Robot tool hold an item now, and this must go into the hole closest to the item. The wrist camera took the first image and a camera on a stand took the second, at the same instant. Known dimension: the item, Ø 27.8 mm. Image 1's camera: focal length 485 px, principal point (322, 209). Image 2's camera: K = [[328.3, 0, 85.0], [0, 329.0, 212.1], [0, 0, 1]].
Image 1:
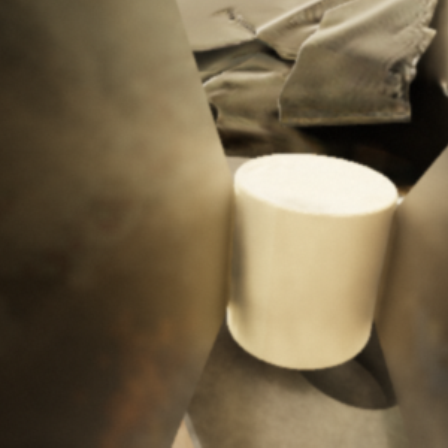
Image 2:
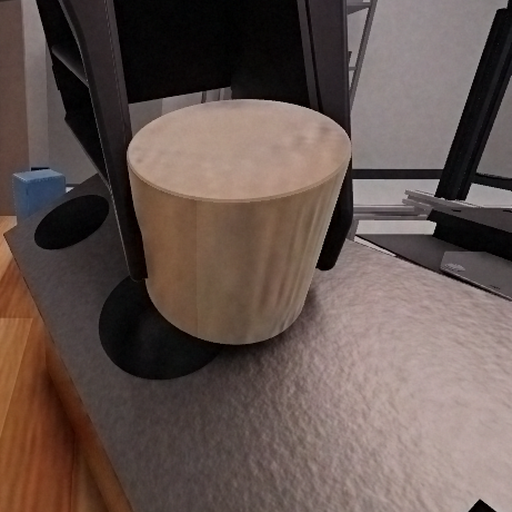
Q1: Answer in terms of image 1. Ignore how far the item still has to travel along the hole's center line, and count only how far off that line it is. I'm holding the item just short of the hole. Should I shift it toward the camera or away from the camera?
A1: I should shift it away from the camera.

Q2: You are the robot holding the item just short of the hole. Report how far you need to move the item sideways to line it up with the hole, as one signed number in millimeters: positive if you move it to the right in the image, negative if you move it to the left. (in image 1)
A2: +12 mm

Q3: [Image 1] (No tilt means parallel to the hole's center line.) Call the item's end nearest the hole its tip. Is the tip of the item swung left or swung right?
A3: It's swung right.
